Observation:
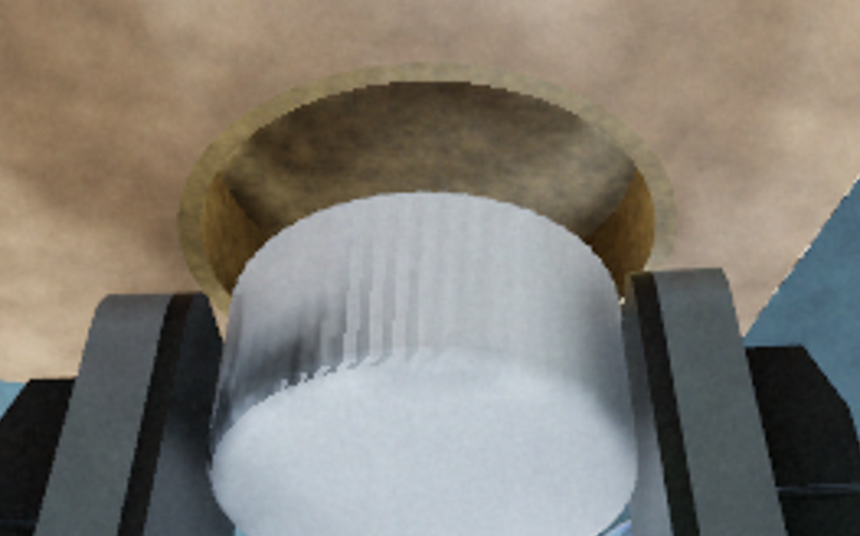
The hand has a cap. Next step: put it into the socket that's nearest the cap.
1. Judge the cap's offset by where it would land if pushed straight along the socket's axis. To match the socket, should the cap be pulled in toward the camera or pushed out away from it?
Pulled in

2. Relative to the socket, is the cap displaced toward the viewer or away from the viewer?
Away from the viewer

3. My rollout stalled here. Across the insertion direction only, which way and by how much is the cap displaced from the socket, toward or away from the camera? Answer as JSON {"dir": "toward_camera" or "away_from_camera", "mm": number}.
{"dir": "away_from_camera", "mm": 3.7}

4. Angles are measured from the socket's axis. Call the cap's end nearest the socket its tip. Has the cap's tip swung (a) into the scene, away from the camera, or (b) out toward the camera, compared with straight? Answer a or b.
a
